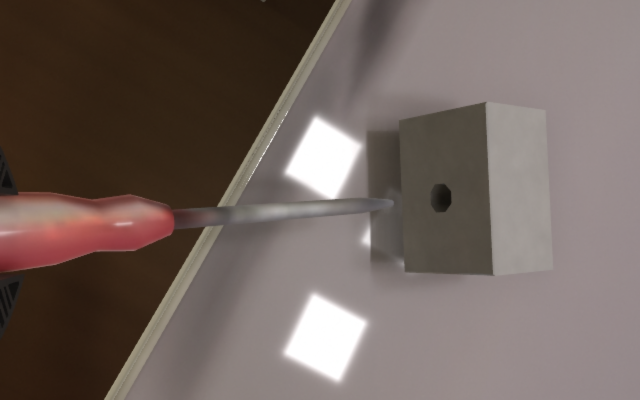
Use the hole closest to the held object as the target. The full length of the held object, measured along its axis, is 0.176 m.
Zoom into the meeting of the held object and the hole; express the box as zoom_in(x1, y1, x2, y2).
zoom_in(300, 100, 470, 270)
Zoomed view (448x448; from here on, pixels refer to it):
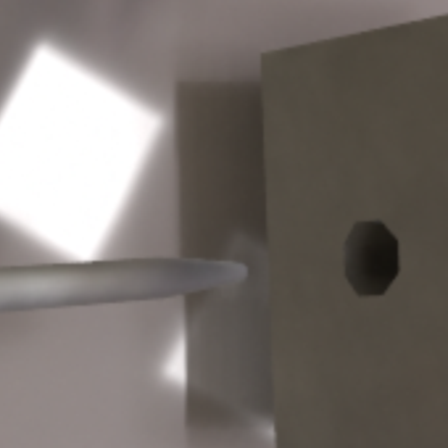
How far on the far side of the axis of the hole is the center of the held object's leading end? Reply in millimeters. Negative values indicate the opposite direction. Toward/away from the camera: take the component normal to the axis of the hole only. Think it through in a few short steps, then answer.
Leading end at x=242, y=271, hole at x=369, y=258
Gap along the axis ≈ 25.0 mm
Pushed straight in, it lands at x=357, y=271
Its miss has a component of 12.0 px farther from the camera
Scale that way ≈ 4.81 px/mm
Offset = 12.0 / 4.81 = 2.5 mm
So: 2.5
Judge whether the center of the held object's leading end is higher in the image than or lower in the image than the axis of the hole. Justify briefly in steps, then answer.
Leading end at x=242, y=271, hole at x=369, y=258
Gap along the axis ≈ 25.0 mm
Pushed straight in, it lands at x=357, y=271
Its miss has a component of 13.3 px down in the image
Scale that way ≈ 6.38 px/mm
Offset = 13.3 / 6.38 = 2.1 mm
So: lower
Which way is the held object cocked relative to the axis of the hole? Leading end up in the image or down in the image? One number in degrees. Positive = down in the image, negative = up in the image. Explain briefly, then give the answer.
Leading end at x=242, y=271
30 mm back along its center line: x=88, y=283
If it were straight, that would be at x=86, y=271
The difference has a component of 11.9 px down in the image
At about 7.23 px/mm, that's 11.9 / 7.23 = 1.6 mm
Its back end leans asin(1.6 / 30) = 3° that way, so its leading end points up in the image
So: -3
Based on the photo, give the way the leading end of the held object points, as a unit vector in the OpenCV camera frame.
[0.77, -0.05, 0.63]
